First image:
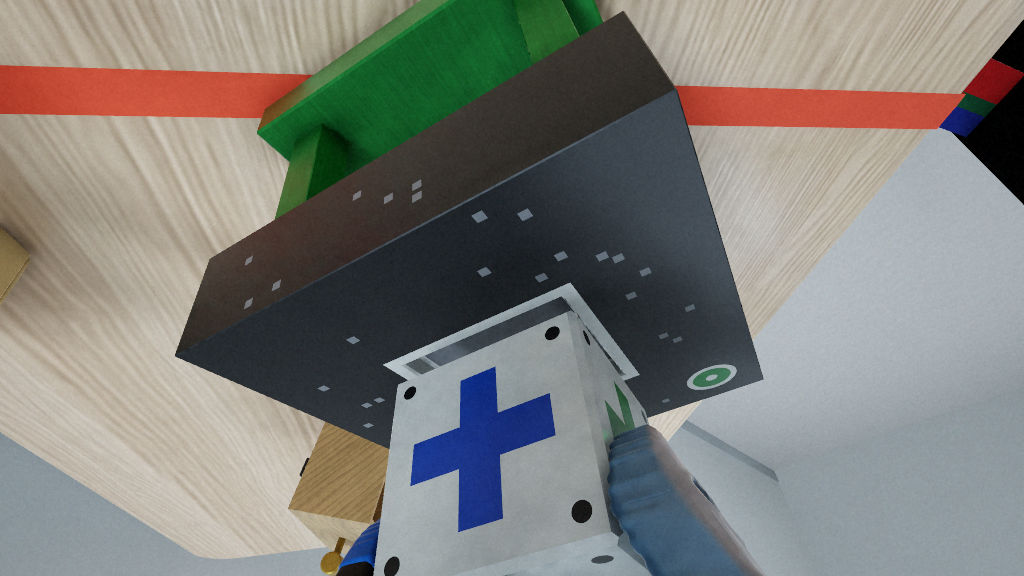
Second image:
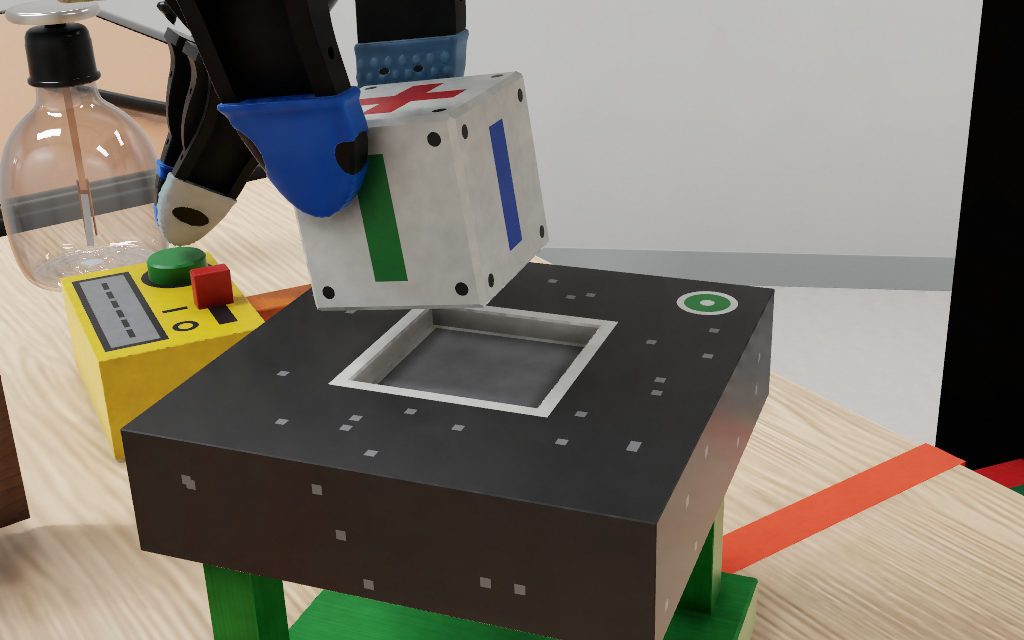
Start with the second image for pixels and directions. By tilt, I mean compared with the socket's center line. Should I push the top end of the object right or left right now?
Right
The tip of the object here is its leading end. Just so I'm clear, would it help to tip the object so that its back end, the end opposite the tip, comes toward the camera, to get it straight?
Yes
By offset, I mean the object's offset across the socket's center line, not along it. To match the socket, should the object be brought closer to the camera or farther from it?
Closer
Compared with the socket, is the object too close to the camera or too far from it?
Too far
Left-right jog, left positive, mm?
-10.2 mm
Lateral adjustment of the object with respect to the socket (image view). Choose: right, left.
Right
